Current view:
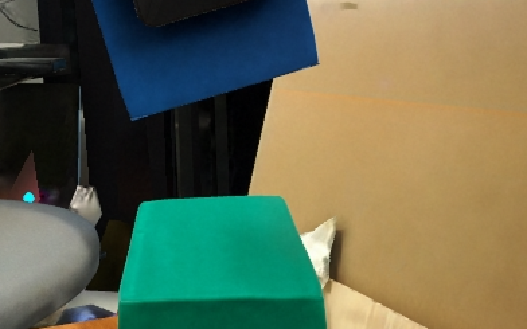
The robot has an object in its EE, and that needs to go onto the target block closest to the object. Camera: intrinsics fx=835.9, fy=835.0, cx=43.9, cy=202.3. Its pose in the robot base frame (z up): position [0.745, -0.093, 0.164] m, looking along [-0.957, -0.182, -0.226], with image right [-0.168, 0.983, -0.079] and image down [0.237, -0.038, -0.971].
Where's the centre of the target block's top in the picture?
x=214, y=236
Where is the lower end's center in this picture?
x=218, y=76
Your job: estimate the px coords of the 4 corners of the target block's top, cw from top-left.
x=139, y=199, x=283, y=193, x=331, y=294, x=113, y=298
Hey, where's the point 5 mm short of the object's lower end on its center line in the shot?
x=210, y=47
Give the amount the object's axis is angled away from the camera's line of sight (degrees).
80°
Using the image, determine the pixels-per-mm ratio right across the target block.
6.0
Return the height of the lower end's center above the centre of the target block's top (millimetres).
26.9 mm
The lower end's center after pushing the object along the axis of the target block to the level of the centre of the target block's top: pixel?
x=223, y=233
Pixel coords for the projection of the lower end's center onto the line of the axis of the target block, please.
x=208, y=78
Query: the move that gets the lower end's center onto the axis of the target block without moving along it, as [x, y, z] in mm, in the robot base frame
[1.4, -1.6, 0.0]
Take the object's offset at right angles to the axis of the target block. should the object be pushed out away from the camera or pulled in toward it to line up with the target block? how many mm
pulled in toward the camera, 1.4 mm
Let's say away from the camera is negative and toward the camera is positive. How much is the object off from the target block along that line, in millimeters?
-1.4 mm
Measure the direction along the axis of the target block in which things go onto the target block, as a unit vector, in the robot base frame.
[0.00, 0.00, -1.00]
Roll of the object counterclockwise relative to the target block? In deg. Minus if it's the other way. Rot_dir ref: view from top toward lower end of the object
0
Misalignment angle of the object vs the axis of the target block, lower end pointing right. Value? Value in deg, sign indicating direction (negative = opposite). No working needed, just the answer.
14
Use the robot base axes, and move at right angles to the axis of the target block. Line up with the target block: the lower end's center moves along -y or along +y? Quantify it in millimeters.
-y, 1.6 mm
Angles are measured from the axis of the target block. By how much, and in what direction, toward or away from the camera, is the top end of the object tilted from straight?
5° toward the camera
